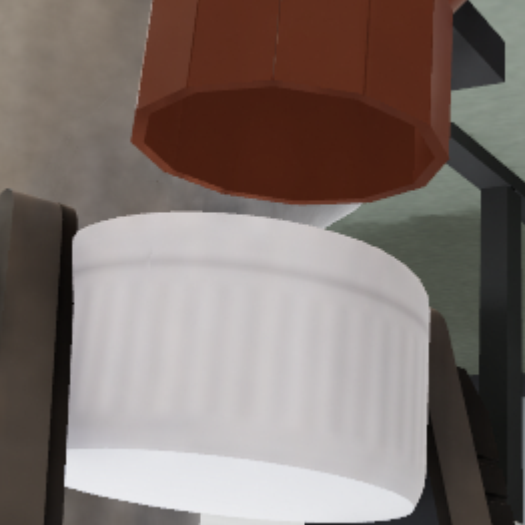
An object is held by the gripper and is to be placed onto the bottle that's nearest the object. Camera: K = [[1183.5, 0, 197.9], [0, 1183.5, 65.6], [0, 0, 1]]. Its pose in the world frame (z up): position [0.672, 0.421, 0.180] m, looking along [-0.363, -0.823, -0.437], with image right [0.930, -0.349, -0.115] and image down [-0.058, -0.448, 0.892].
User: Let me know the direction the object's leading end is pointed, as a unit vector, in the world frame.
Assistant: [-0.01, -0.02, -1.00]

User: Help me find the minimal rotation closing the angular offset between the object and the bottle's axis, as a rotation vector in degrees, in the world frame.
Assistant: [1, -1, 0]

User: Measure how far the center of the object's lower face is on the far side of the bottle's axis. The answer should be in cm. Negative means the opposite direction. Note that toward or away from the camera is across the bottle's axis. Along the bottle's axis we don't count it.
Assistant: 0.4

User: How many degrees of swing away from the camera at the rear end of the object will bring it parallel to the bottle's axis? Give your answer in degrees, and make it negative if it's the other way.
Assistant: 2

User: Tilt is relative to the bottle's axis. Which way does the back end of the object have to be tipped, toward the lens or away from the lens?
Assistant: Away from the lens

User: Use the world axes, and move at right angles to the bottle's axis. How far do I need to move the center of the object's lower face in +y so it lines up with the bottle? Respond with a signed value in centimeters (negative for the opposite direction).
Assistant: 0.2

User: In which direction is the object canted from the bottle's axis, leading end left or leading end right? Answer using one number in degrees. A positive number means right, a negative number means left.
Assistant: 0
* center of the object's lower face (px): (237, 277)
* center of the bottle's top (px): (286, 149)
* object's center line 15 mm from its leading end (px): (223, 426)
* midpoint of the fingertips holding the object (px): (197, 337)
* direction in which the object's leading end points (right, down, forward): [0.11, -0.88, 0.46]
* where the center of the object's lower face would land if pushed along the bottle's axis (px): (249, 160)
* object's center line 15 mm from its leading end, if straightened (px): (222, 427)
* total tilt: 2°
